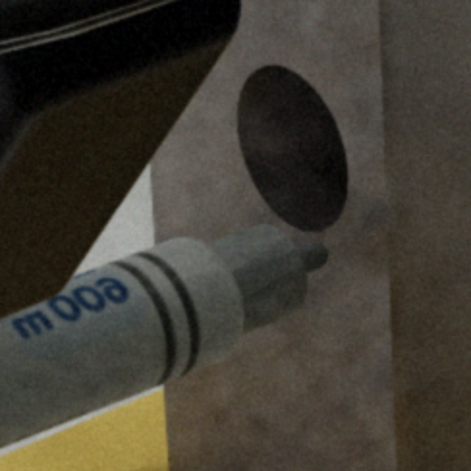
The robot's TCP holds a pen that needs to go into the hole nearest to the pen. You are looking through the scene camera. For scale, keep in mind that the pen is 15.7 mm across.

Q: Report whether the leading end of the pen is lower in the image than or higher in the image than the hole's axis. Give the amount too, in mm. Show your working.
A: Leading end at (325, 250), hole at (291, 149)
Gap along the axis ≈ 1.6 mm
Pushed straight in, it lands at (335, 247)
Its miss has a component of 107.0 px toward the bottom of the picture
Scale that way ≈ 8.21 px/mm
Offset = 107.0 / 8.21 = 13.0 mm
So: Lower, 13.0 mm
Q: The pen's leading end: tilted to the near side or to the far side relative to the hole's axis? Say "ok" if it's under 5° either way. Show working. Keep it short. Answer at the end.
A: Leading end at (325, 250)
30 mm back along its center line: (133, 324)
If it were straight, that would be at (130, 327)
The difference has a component of 3.6 px to the near side
At about 4.5 px/mm, that's 3.6 / 4.5 = 0.8 mm
Its back end leans asin(0.8 / 30) = 2° that way, so its leading end points to the far side
So: ok
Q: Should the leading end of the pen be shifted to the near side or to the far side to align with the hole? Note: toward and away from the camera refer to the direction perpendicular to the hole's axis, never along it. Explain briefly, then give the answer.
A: Leading end at (325, 250), hole at (291, 149)
Gap along the axis ≈ 1.6 mm
Pushed straight in, it lands at (335, 247)
Its miss has a component of 5.4 px to the near side
Scale that way ≈ 4.67 px/mm
Offset = 5.4 / 4.67 = 1.2 mm
So: Far side
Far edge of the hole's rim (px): (246, 167)
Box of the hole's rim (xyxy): [236, 65, 348, 232]
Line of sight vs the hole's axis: 55°
